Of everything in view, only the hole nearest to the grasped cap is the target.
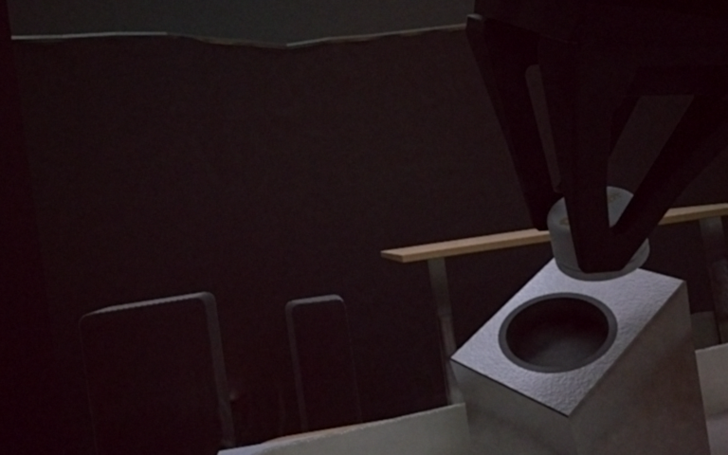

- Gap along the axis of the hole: 22.4 mm
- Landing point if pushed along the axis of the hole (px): x=610, y=302
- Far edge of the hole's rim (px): x=550, y=298
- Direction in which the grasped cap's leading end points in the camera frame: [0.34, 0.82, 0.46]
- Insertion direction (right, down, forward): [0.33, 0.81, 0.48]
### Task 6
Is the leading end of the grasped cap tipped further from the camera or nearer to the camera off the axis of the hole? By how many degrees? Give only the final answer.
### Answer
1° nearer
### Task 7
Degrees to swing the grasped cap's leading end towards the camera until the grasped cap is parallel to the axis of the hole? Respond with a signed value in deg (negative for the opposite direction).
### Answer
-1
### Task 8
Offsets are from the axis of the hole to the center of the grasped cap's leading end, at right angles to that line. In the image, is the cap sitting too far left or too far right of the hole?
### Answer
Right
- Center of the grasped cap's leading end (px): x=601, y=254
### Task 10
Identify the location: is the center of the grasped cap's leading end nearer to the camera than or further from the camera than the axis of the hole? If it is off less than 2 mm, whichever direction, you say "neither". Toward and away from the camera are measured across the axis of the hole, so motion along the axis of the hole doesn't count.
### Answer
Further
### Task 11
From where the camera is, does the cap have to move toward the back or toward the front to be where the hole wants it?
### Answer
front
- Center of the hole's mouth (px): x=555, y=330
